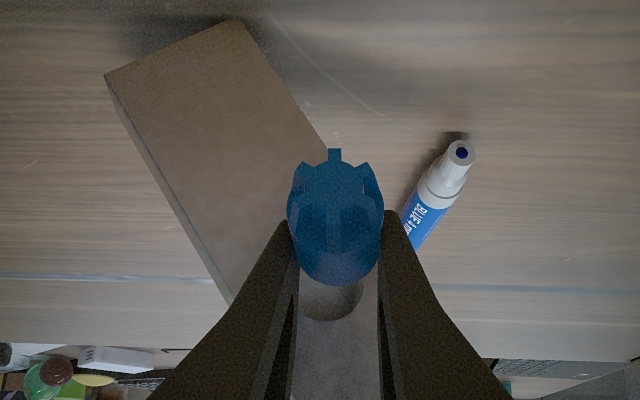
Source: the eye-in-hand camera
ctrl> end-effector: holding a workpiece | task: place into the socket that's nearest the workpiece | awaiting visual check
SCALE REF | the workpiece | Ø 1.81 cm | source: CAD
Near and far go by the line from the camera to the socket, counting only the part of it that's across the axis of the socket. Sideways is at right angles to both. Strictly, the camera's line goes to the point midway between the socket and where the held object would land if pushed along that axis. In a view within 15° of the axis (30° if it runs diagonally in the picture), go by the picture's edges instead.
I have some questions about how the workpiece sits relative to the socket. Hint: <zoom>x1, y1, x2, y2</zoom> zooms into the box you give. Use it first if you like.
<zoom>210, 150, 460, 400</zoom>
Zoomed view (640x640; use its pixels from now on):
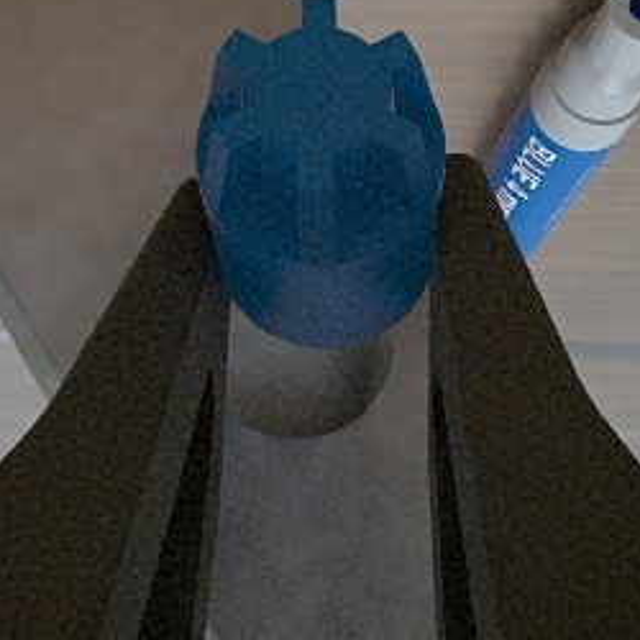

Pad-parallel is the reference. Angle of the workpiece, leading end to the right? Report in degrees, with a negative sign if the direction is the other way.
0

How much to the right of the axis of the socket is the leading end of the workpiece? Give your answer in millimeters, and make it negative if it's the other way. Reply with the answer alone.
-0.3

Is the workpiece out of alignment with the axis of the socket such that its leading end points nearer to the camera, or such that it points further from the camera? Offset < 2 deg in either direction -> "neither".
neither

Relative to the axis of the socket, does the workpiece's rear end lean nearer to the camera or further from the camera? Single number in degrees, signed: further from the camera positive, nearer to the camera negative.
1

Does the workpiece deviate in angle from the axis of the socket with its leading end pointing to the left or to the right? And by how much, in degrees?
Right, 9 deg

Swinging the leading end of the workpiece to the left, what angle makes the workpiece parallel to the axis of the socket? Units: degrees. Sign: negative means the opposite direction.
9

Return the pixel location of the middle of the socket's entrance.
(294, 338)

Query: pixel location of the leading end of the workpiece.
(326, 247)

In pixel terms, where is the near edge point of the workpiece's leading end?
(287, 344)

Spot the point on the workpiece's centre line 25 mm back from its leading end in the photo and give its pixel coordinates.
(318, 113)

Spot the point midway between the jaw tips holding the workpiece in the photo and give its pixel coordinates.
(329, 213)

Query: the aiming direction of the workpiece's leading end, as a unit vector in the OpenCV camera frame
[0.05, 0.43, 0.90]

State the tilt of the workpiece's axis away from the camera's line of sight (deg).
22 deg

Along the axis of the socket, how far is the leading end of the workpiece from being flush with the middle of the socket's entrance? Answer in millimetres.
27.6 mm

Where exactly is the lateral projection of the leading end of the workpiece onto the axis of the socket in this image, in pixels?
(329, 249)

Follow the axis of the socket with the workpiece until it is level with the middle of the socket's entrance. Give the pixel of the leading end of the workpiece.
(291, 335)
